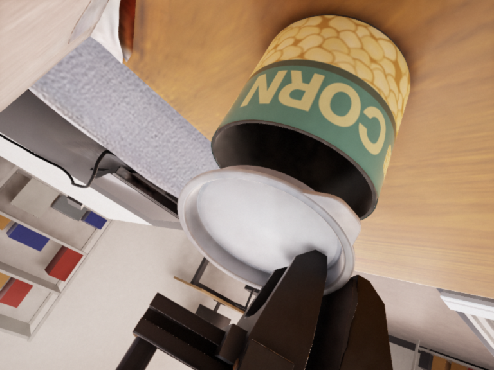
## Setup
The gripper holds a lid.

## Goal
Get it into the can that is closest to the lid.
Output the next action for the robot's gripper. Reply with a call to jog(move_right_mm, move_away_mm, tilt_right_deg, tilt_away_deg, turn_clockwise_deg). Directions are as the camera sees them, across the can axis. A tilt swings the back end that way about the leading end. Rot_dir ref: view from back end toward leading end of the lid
jog(0.1, -8.2, 0, 19, 0)
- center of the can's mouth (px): (286, 181)
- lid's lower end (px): (265, 227)
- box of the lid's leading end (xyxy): [196, 164, 345, 275]
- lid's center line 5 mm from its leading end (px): (260, 237)
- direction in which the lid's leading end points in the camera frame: [0.38, -0.63, 0.67]
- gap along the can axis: 17.6 mm
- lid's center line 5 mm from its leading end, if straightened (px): (259, 238)
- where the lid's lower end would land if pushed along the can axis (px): (282, 189)
